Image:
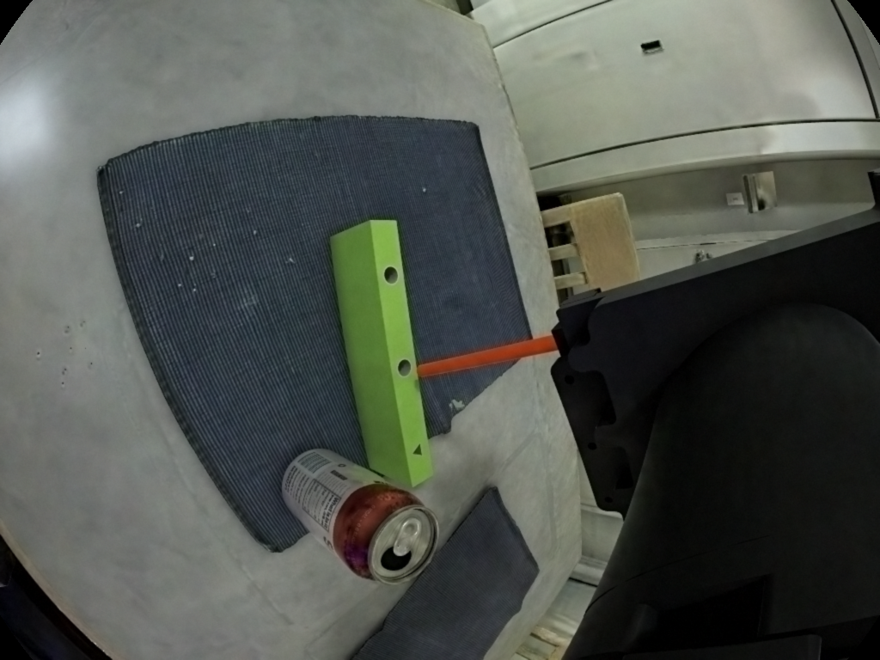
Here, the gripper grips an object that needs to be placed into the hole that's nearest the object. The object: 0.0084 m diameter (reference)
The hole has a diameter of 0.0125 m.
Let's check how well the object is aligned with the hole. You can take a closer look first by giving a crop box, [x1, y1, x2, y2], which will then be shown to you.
[370, 320, 470, 420]
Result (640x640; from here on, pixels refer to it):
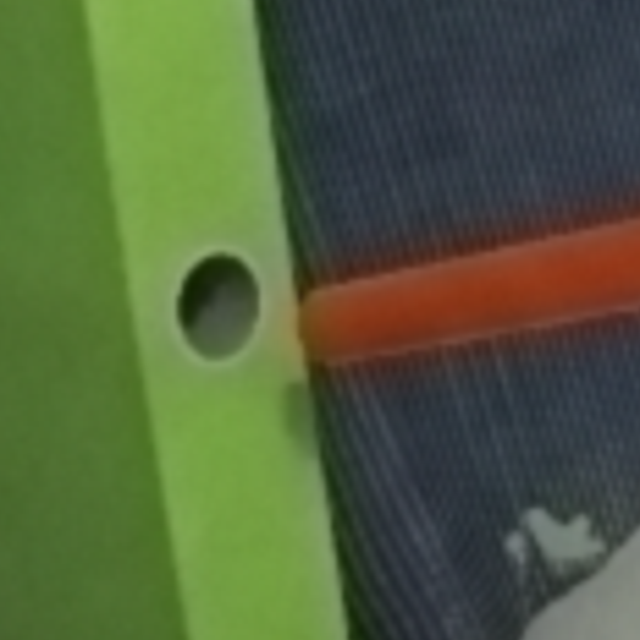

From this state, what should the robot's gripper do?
Tilt the object's back end 11.5 degrees down in the image and 4.0 degrees farther from the camera, pivoting on its leading end. Move the object 2 mm farther from the camera. Then push it straight in.
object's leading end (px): [324, 327]
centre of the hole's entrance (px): [219, 306]
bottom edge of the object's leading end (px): [325, 364]
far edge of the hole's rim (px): [259, 311]
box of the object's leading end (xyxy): [294, 289, 353, 364]
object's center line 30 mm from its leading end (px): [515, 288]
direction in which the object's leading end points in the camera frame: [-0.68, 0.21, 0.71]
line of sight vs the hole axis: 40.6 degrees
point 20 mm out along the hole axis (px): [336, 320]
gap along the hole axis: 20 mm
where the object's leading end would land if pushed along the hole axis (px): [207, 313]
